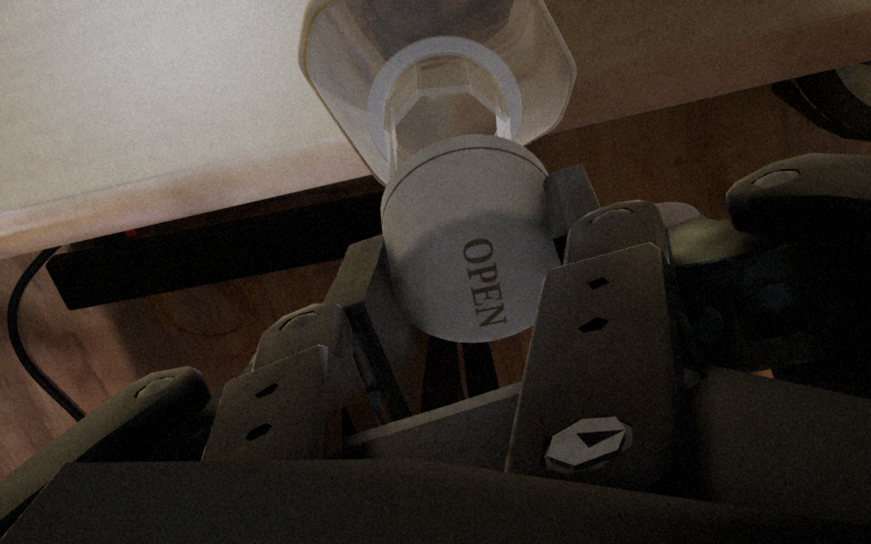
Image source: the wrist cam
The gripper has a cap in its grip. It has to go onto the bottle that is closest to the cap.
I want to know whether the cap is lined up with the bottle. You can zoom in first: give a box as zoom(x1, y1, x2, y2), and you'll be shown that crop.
zoom(270, 80, 600, 410)
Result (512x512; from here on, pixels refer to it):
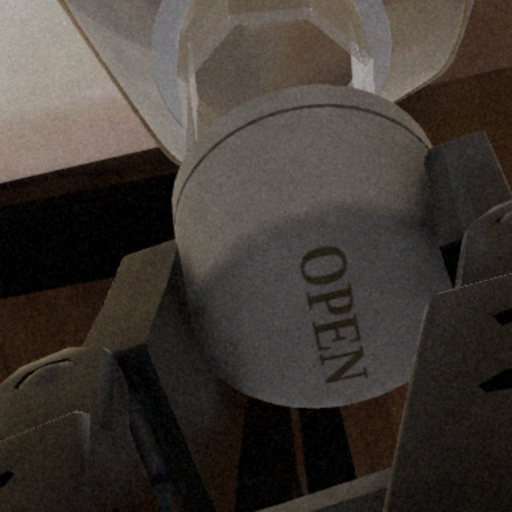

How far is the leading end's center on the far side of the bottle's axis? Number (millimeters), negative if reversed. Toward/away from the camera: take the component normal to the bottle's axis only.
5

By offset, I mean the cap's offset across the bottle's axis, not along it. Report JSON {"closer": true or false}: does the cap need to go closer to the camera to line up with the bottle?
{"closer": true}

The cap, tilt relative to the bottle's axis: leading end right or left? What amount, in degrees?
left, 3°

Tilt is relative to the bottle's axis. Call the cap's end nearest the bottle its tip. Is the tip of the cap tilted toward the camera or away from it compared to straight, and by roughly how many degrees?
Toward the camera, 14°

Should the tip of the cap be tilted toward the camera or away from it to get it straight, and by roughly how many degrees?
Away from the camera, 14°
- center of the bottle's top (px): (277, 105)
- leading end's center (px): (305, 195)
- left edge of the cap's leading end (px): (172, 218)
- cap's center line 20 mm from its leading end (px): (331, 312)
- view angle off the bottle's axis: 21°
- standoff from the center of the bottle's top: 16 mm
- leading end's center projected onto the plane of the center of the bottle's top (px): (297, 143)
